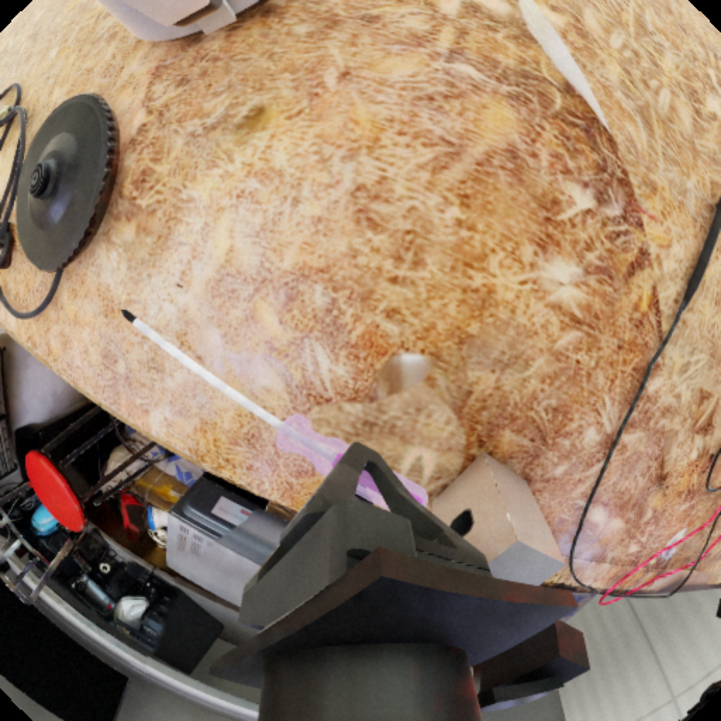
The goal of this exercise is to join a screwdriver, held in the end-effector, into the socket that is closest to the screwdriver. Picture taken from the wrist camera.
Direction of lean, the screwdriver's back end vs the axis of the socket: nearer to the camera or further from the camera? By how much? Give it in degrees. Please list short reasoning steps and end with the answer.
If it were straight, the screwdriver would be seen about 63° from end-on
It's seen about 62° from end-on
Its back end leans 63 - 62 = 1° nearer to the camera, so its leading end points further from the camera
So: 1° nearer
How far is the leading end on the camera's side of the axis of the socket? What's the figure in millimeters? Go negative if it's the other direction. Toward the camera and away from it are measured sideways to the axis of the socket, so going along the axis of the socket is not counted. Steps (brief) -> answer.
Leading end at (420, 506), socket at (461, 525)
Gap along the axis ≈ 36.7 mm
Pushed straight in, it lands at (471, 533)
Its miss has a component of 12.9 px nearer to the camera
Scale that way ≈ 0.99 px/mm
Offset = 12.9 / 0.99 = 13.0 mm
So: +13.0
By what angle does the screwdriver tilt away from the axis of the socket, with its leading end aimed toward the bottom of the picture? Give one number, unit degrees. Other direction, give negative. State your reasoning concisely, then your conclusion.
Leading end at (420, 506)
50 mm back along its center line: (336, 460)
If it were straight, that would be at (338, 457)
The difference has a component of 3.5 px toward the bottom of the picture
At about 2.12 px/mm, that's 3.5 / 2.12 = 1.7 mm
Its back end leans asin(1.7 / 50) = 2° that way, so its leading end points toward the top of the picture
So: -2
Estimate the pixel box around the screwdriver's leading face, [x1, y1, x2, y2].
[411, 493, 430, 519]
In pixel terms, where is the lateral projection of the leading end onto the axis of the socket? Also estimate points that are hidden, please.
(412, 498)
